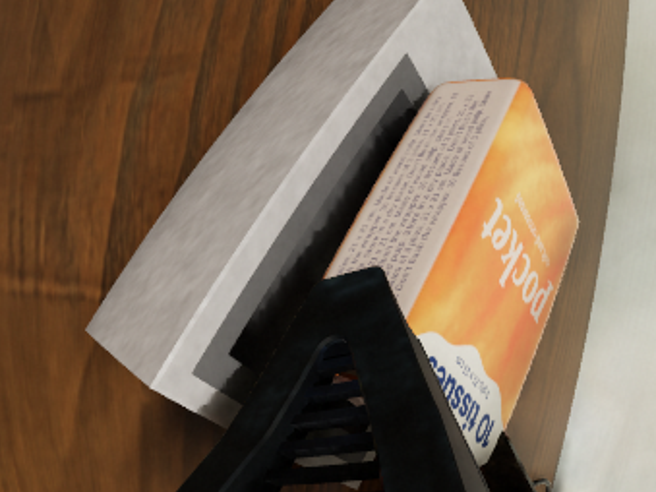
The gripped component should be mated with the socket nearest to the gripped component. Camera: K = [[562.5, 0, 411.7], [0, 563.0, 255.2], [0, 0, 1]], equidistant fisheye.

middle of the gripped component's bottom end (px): (412, 267)
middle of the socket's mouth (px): (379, 274)
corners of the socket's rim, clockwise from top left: (401, 87), (479, 221), (361, 440), (226, 355)
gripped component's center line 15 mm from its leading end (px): (466, 276)
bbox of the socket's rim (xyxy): [226, 87, 479, 440]
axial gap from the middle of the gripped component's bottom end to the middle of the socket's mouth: 0.0096 m
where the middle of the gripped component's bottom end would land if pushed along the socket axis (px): (382, 259)
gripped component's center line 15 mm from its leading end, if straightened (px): (464, 281)
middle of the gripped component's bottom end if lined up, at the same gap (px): (409, 282)

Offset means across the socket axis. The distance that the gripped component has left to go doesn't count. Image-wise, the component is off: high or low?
High

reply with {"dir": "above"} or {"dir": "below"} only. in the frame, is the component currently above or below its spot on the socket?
{"dir": "above"}

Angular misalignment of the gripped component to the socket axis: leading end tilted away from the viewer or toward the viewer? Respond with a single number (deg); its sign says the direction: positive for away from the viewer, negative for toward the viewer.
-1

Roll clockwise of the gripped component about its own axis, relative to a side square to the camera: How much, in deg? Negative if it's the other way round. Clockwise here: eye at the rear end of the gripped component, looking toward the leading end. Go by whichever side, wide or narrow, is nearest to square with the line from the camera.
+27

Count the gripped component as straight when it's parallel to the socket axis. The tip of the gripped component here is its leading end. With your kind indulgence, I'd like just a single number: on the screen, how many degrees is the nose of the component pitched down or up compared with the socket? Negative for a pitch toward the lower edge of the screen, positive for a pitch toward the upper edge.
-4°

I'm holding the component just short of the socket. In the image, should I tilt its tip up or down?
Up
